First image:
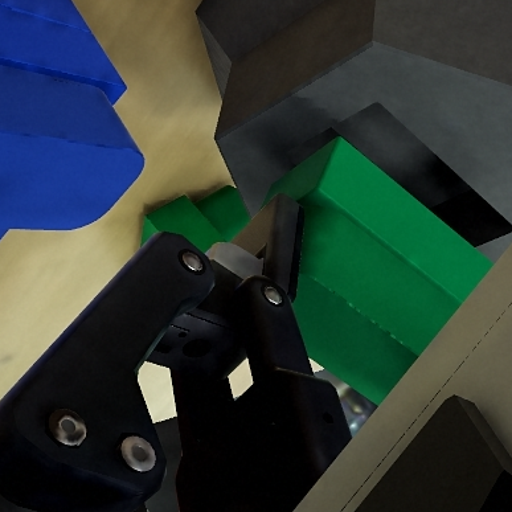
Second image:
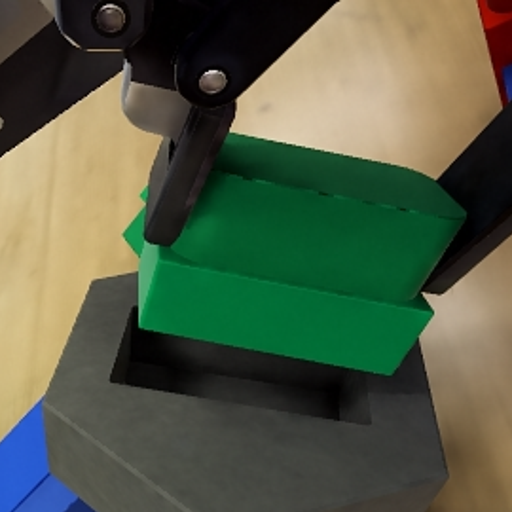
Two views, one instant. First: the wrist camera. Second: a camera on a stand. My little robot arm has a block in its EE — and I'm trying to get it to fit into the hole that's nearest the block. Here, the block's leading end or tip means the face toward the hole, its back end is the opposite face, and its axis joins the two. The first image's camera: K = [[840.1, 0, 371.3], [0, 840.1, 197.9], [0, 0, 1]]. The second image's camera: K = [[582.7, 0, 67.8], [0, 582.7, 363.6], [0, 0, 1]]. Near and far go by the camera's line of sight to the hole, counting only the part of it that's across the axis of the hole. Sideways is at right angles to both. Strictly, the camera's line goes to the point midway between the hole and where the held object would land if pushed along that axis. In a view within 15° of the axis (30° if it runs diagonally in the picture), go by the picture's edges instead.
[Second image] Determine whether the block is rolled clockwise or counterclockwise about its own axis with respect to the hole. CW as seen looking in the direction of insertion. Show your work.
Across its leading end, its midline runs from (138, 293) to (373, 338)
Matched to the hole, that would run from (139, 282) to (378, 350)
So it's rolled about 10° counterclockwise
Answer: counterclockwise

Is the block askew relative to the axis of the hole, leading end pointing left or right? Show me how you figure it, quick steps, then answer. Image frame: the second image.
Leading end at (256, 315)
30 mm back along its center line: (304, 210)
If it were straight, that would be at (280, 212)
The difference has a component of 23.2 px right
At about 4.65 px/mm, that's 23.2 / 4.65 = 5.0 mm
Its back end leans asin(5.0 / 30) = 10° that way, so its leading end points left
Answer: left

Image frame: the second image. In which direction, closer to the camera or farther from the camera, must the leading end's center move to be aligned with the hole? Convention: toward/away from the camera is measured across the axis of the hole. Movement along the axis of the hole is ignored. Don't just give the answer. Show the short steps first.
The second image: leading end at (256, 315), hole at (238, 358)
The first image: leading end at (390, 230), hole at (404, 193)
Let g be the gap along the axis, d the offset away from the second image's camera, and s the offset to the right in the second image
s ≈ 2.1 mm
In the second image it looks 12.0 mm out along the axis: 0.74 g + 0.67 d - 0.01 s = 12.0
In the first image it looks -3.7 mm across the axis (right is positive): -0.82 d - 0.57 s = -3.7
Solving: g = 13.5 mm, d = 3.1 mm
Answer: closer

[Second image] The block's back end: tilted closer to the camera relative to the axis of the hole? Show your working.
If it were straight, the block would be seen about 52° from end-on
It's seen about 60° from end-on
Its back end leans 60 - 52 = 8° farther from the camera, so its leading end points closer to the camera
Answer: no

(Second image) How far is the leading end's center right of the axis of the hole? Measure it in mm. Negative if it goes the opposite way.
+2.1
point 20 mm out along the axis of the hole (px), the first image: (402, 250)
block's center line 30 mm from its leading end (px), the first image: (361, 318)
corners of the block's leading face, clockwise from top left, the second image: (138, 262), (356, 304), (393, 376), (137, 328)
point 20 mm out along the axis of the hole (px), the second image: (251, 301)
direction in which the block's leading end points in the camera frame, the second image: [-0.16, 0.75, 0.64]
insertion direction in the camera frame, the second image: [0.04, 0.72, 0.70]
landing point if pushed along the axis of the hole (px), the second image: (247, 353)
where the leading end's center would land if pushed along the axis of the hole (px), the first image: (392, 193)

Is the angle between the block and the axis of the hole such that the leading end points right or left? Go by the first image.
right

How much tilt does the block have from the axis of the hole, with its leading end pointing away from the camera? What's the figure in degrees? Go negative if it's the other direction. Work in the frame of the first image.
+4

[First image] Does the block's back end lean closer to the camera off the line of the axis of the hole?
yes
